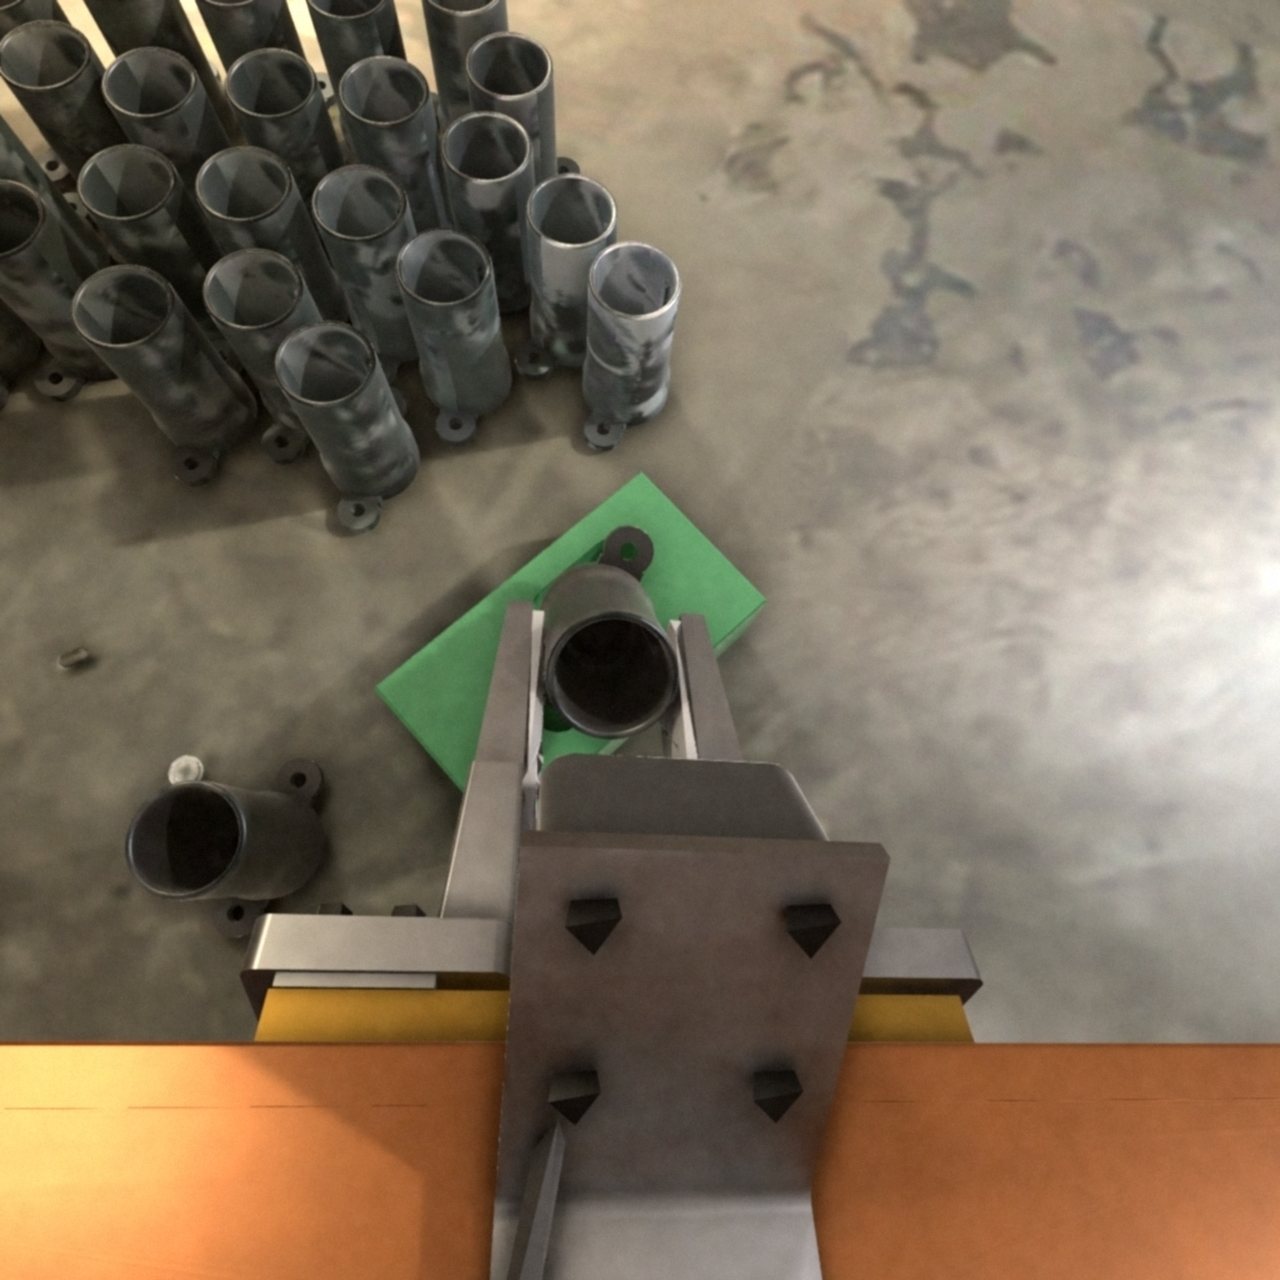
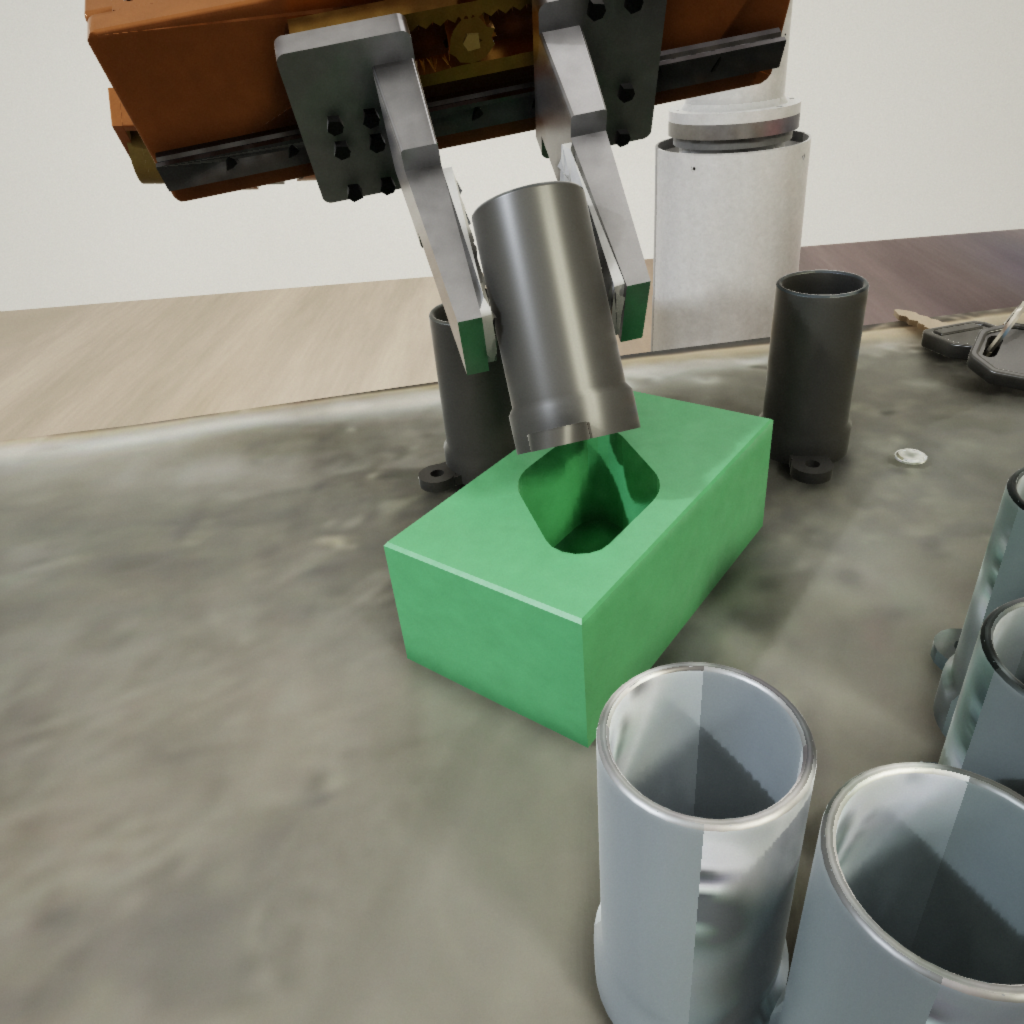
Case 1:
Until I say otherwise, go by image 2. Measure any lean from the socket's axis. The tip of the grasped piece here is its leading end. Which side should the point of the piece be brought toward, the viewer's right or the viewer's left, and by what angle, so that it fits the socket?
The viewer's left, 10°
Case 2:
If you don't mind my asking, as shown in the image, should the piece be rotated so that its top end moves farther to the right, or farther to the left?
Its top end should move 10° farther to the right.
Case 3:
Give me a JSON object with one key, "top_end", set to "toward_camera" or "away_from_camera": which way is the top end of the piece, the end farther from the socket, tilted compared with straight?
{"top_end": "away_from_camera"}
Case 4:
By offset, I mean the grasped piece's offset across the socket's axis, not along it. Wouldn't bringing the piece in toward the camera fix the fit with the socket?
No
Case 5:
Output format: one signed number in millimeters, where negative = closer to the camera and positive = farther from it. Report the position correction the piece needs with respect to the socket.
0.6
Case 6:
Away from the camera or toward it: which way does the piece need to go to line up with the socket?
away
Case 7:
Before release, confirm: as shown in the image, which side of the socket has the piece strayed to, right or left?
Left
